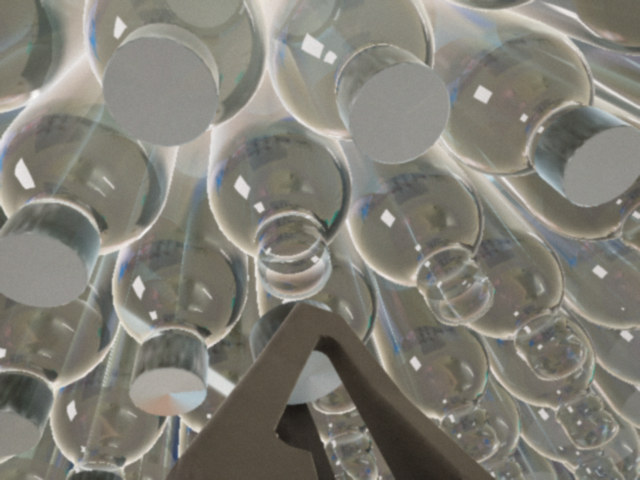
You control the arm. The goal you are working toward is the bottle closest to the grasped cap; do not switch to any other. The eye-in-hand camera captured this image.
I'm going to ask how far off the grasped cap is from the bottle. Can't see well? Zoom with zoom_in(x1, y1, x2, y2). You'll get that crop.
zoom_in(170, 200, 420, 450)
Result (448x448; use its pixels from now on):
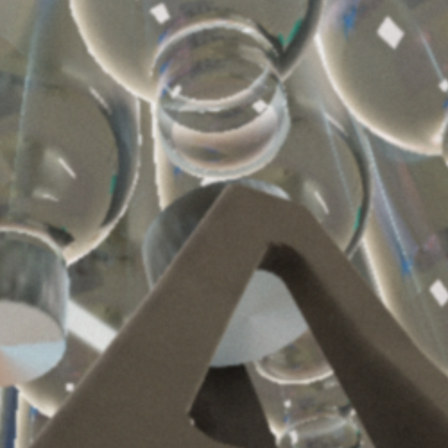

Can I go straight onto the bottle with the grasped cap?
Not yet. Tilt the grasped cap's rear end 8° left and 5° closer to the camera, pivoting on its leading end. Move the grasped cap 4.0 mm right and 9.4 mm closer to the camera. Then slide it straight on.
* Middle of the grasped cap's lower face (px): (220, 236)
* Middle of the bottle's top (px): (225, 130)
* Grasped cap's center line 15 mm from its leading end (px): (244, 304)
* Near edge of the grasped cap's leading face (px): (212, 182)
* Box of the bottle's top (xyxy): [160, 76, 290, 180]
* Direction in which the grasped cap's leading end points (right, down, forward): [-0.30, -0.60, 0.74]
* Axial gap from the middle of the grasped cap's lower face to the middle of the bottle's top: 17.5 mm
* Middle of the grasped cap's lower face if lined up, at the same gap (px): (237, 193)
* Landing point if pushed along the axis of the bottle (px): (210, 171)
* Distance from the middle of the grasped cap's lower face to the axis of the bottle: 10.2 mm
